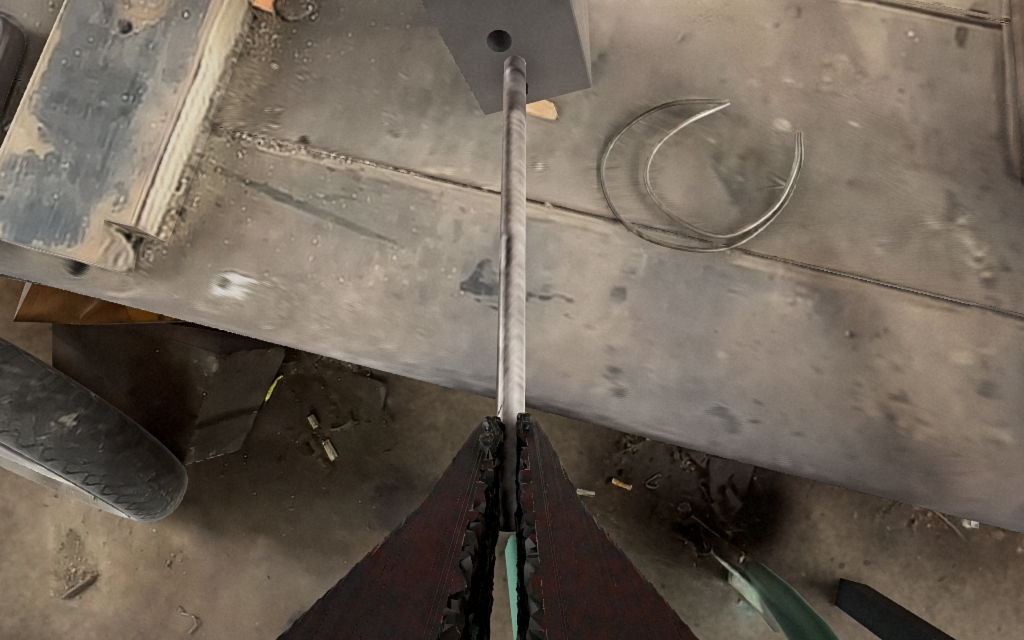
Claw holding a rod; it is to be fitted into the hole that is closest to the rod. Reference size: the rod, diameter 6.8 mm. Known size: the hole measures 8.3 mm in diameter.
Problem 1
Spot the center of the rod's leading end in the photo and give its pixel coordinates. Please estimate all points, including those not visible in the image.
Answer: [515, 64]
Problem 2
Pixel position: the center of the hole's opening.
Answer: [499, 41]
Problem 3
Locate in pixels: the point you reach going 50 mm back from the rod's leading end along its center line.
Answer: [513, 203]
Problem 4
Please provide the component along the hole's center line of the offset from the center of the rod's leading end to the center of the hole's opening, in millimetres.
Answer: 15 mm
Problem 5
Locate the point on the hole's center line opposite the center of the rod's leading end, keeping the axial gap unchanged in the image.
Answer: [498, 77]
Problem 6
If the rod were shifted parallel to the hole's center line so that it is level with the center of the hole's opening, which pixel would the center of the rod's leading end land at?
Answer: [515, 28]
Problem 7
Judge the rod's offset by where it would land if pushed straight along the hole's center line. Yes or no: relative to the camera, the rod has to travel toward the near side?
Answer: No
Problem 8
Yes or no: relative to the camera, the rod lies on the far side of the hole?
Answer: No
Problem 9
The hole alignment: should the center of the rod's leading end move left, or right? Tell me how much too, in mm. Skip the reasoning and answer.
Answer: left, 5 mm
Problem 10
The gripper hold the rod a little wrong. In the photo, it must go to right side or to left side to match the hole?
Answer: Left side
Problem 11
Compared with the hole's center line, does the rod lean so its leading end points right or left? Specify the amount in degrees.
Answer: 0°
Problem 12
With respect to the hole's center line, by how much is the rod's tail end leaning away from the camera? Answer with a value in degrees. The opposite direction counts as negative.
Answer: -1
